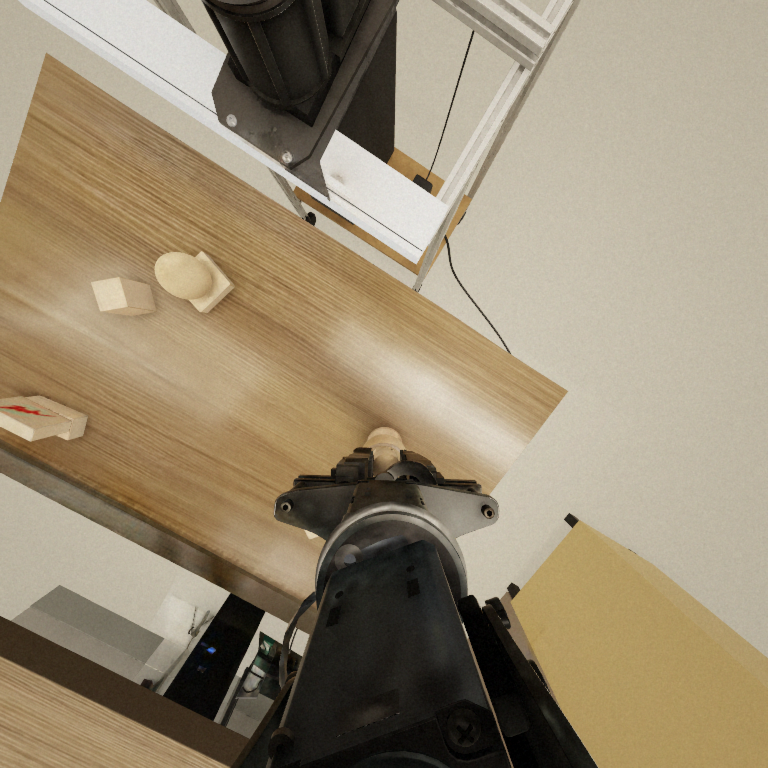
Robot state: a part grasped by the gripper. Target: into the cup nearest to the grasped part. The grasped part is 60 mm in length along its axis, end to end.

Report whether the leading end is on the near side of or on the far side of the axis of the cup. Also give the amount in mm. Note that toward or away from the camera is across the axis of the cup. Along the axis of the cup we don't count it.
8.8 mm to the near side

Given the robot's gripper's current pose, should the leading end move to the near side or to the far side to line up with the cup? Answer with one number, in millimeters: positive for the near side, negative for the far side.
-8.8

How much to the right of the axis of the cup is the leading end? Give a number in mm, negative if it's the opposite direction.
1.1

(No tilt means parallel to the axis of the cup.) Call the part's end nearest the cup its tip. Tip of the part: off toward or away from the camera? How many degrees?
Away, 23°
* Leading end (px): (384, 462)
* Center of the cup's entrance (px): (383, 467)
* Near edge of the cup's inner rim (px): (384, 445)
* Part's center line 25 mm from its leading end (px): (385, 464)
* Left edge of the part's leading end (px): (371, 461)
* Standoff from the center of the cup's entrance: 7.0 mm
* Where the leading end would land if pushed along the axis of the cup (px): (385, 458)
